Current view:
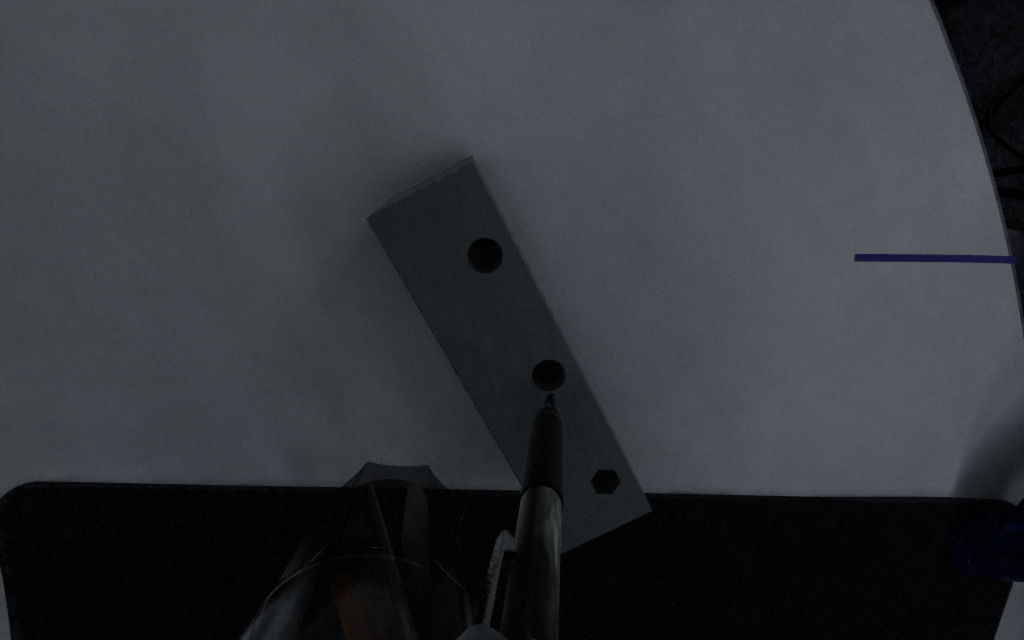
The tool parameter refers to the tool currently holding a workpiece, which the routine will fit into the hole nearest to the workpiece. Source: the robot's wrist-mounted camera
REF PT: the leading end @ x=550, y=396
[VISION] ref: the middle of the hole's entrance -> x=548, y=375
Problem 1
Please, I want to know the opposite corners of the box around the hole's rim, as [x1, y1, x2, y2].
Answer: [532, 359, 565, 391]
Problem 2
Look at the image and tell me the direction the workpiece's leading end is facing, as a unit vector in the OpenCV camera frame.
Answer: [0.09, -0.19, 0.98]
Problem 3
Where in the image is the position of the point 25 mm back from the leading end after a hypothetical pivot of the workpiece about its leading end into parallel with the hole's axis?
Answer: x=562, y=434
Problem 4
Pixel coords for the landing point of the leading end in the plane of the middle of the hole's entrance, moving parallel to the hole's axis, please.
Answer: x=549, y=391
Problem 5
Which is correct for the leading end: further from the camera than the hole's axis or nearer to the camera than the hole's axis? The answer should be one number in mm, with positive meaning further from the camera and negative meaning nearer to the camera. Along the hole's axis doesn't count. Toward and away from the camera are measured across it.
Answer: 4.9
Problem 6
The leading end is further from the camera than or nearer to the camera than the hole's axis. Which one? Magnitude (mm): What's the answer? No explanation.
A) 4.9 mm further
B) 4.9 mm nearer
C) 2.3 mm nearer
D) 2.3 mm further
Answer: A
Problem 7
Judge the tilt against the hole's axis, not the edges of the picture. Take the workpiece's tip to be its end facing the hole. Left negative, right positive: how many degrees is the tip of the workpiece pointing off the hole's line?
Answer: 6°
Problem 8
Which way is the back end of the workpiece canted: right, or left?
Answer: It's canted left.
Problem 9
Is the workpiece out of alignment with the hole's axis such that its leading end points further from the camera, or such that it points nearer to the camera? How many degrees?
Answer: 8° further
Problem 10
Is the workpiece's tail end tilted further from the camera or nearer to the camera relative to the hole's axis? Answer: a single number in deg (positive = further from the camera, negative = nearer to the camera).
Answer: -8
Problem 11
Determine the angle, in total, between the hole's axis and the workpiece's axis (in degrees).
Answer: 10
